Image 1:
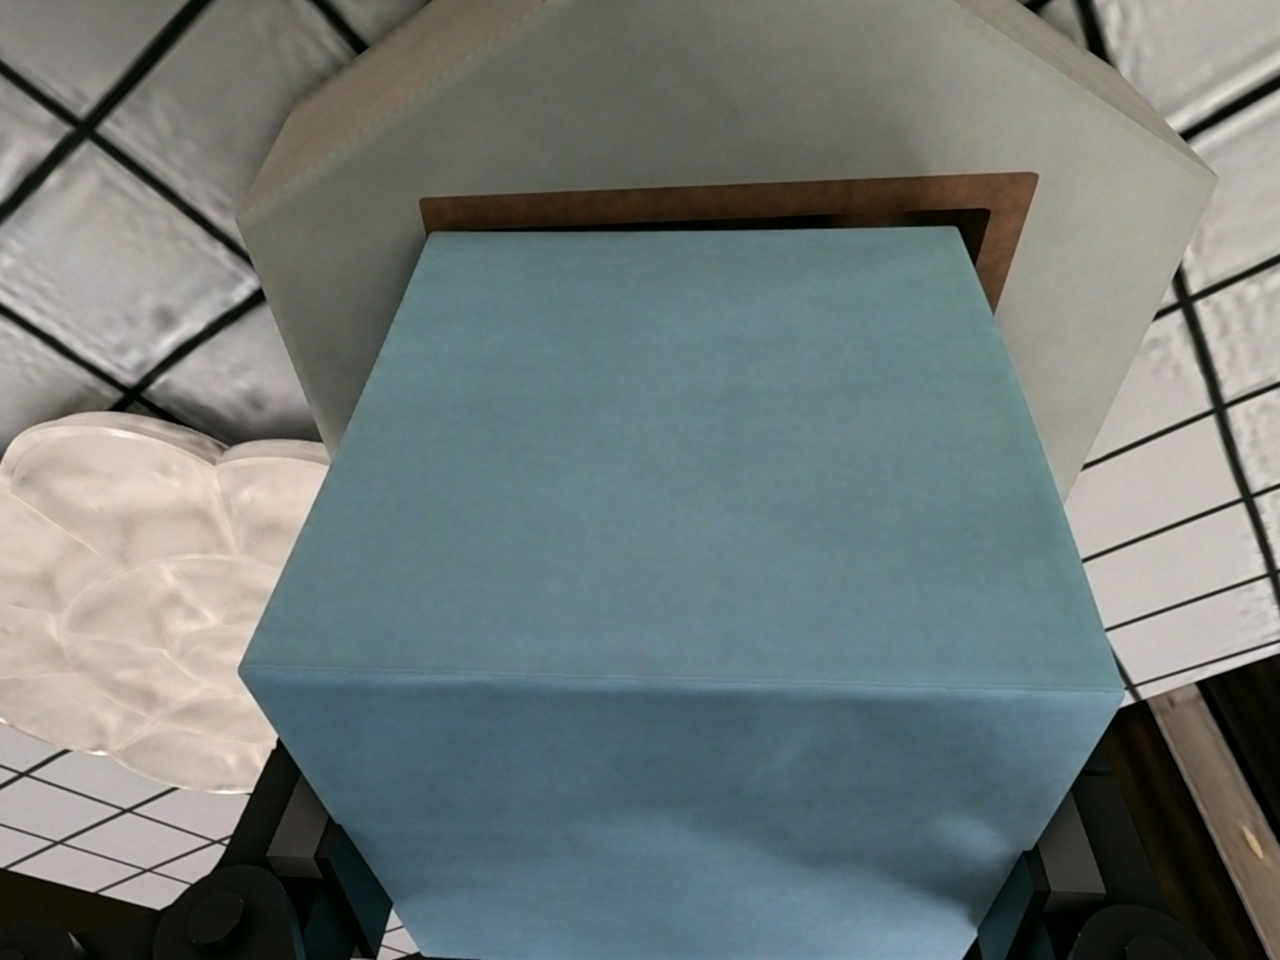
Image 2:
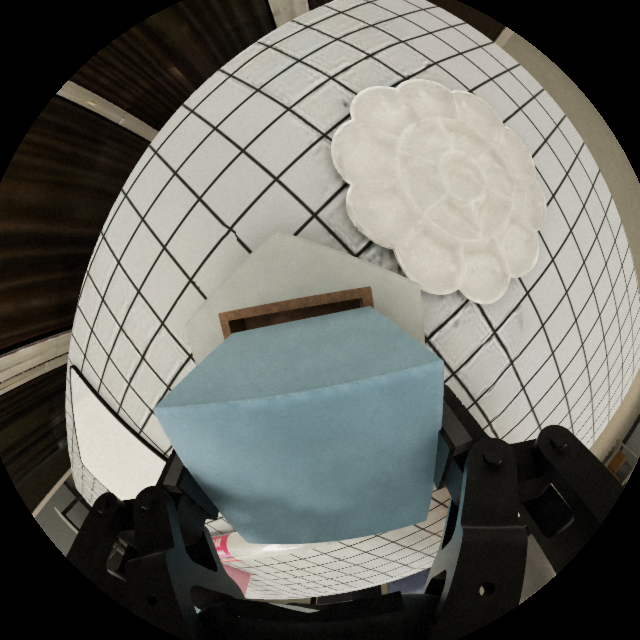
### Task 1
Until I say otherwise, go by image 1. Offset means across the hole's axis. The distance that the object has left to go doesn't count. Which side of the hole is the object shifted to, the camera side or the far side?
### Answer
The camera side, 3.6 mm.
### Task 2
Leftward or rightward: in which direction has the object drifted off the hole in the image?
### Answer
Leftward
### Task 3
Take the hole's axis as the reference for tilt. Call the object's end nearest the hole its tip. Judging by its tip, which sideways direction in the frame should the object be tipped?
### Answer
Left
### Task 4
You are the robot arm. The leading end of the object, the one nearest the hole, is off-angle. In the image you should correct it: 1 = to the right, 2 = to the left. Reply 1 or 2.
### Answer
2
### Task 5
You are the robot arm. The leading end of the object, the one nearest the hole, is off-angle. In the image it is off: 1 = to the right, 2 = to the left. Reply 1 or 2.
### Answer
1
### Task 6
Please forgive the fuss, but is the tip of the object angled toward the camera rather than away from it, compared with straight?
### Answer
No
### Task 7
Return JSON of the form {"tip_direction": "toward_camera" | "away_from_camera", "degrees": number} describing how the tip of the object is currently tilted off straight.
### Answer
{"tip_direction": "away_from_camera", "degrees": 3}
